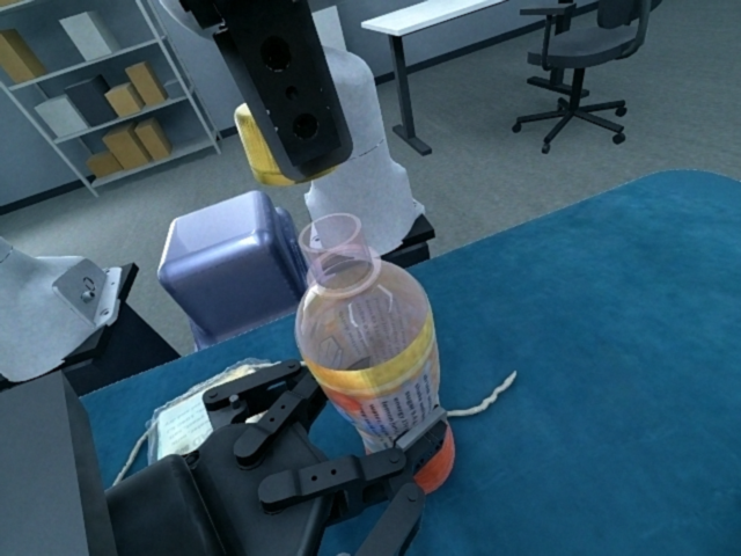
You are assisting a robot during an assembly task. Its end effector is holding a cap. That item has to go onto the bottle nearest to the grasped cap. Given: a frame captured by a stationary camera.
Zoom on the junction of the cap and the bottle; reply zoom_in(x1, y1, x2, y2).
zoom_in(210, 110, 400, 300)
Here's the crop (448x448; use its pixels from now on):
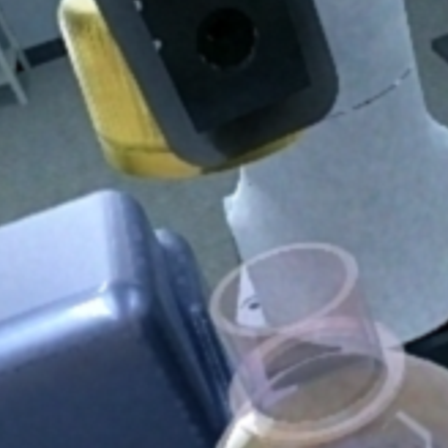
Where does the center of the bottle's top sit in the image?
[282, 286]
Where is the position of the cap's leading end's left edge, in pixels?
[105, 154]
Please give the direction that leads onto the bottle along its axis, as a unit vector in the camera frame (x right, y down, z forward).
[0.22, 0.71, 0.66]
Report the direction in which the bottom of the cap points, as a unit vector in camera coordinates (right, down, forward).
[0.13, 0.76, 0.64]
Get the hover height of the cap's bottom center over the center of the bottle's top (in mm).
26.7 mm
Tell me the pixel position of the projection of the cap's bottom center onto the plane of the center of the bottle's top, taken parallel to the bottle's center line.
[268, 278]
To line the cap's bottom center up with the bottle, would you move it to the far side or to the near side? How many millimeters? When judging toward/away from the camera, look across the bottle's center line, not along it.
Near side, 3.5 mm
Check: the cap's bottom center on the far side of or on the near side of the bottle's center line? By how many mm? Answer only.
Far side, 3.5 mm
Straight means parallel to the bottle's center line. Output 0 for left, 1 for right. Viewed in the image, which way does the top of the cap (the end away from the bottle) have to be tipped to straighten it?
0
